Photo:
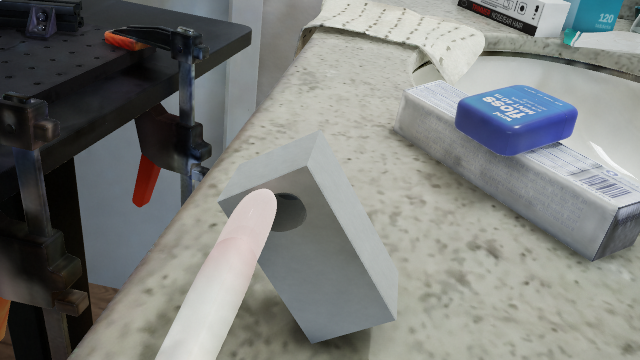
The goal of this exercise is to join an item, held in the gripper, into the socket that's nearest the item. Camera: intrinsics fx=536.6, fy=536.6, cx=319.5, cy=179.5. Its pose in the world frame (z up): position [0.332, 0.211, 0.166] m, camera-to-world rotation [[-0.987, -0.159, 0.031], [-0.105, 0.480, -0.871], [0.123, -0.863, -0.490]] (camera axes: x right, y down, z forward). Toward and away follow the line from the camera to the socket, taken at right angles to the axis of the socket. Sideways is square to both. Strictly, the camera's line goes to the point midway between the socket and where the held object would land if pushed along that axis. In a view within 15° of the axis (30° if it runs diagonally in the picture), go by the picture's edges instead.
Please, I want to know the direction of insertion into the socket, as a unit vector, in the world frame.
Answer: [-0.05, -1.00, 0.00]
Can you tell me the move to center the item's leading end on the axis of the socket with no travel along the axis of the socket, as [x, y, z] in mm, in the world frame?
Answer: [-5.6, 0.3, -4.5]
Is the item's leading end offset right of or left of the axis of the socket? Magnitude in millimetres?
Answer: left, 6.6 mm
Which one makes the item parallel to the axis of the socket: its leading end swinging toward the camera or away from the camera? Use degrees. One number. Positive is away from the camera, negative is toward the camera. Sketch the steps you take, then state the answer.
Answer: If it were straight, the item would be seen about 34° from end-on
It's seen about 35° from end-on
Its back end leans 35 - 34 = 1° away from the camera, so its leading end points toward the camera
So: 1
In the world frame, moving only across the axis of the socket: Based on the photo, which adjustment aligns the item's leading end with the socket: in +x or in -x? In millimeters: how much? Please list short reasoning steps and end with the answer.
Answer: Move right ≈ 6.6 mm, along [-0.96, 0.04, -0.27]
Move away from the camera ≈ 2.8 mm, along [0.27, -0.01, -0.96]
x: 6.6 × -0.96 + 2.8 × 0.27 = -5.6 mm
So: -x, 5.6 mm
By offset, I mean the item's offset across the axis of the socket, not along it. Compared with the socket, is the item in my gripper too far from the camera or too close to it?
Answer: It's too close to the camera.
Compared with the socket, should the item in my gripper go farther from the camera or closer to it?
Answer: It should go farther from the camera.
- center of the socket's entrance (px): (281, 212)
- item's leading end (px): (263, 196)
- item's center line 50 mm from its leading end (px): (202, 321)
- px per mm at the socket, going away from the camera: 2.9
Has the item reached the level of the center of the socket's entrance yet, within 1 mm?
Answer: yes
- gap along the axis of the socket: 0.1 mm
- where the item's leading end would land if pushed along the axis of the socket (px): (263, 195)
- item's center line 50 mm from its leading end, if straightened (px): (203, 318)
